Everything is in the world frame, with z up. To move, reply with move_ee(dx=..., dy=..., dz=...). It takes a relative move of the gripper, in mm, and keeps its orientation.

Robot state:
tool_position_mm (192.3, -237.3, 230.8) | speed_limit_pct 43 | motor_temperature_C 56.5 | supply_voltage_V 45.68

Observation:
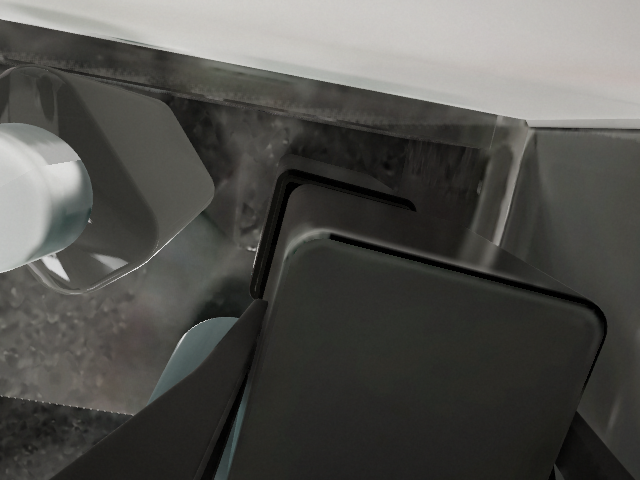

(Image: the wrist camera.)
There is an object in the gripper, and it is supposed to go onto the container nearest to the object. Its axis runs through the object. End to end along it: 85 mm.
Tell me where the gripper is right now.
(192.3, -237.3, 230.8)

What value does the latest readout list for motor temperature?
56.5 C

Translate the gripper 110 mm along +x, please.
move_ee(dx=110.0, dy=0.0, dz=0.0)
